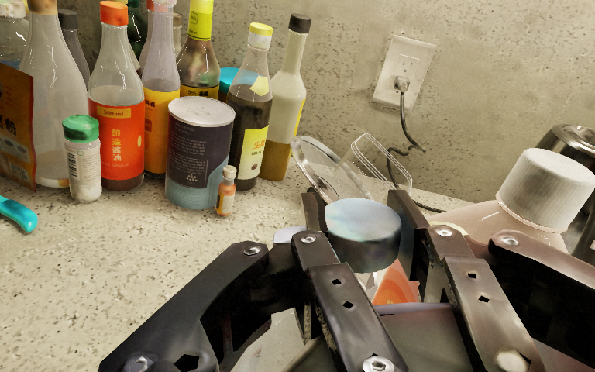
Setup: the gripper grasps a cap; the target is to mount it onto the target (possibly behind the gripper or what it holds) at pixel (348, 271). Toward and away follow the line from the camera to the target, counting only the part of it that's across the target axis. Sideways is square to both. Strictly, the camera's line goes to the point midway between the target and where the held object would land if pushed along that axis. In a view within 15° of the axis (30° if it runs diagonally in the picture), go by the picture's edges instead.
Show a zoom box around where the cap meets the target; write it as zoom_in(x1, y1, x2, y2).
zoom_in(280, 200, 400, 320)
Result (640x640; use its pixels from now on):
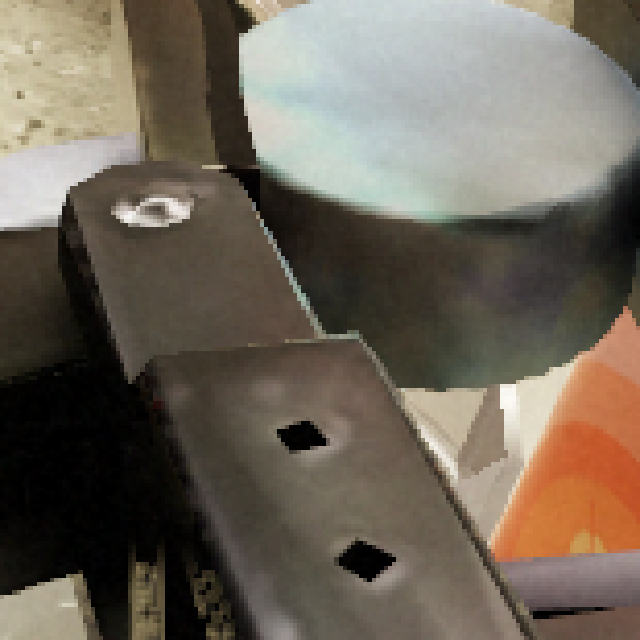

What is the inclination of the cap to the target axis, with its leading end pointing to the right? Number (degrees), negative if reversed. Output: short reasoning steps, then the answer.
Leading end at (412, 253)
10 mm back along its center line: (422, 143)
If it were straight, that would be at (452, 152)
The difference has a component of 31.8 px to the left
At about 13.86 px/mm, that's 31.8 / 13.86 = 2.3 mm
Its tail end leans asin(2.3 / 10) = 13° that way, so its leading end points to the right
Answer: 13

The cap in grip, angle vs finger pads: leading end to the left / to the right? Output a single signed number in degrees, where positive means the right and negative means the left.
0
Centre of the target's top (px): (366, 382)
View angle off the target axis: 49°
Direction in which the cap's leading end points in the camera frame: [0.00, 0.88, 0.47]
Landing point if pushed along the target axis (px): (363, 377)
